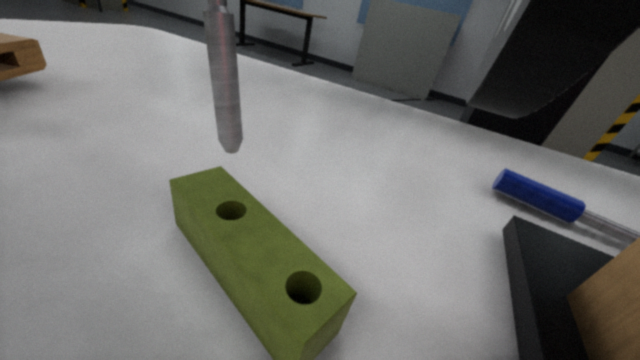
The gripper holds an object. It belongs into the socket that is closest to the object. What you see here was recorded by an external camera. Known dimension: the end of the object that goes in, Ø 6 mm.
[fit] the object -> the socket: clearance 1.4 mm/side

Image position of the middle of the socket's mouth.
(231, 210)
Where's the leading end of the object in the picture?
(231, 151)
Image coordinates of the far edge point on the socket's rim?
(231, 200)
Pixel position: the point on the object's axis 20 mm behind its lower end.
(223, 68)
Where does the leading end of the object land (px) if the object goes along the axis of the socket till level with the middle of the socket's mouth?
(231, 210)
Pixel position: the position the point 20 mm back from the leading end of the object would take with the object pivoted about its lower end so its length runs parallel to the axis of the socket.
(232, 71)
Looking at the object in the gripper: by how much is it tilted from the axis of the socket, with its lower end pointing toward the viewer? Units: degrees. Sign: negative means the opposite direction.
7
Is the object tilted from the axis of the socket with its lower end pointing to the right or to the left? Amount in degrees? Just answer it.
5 degrees right
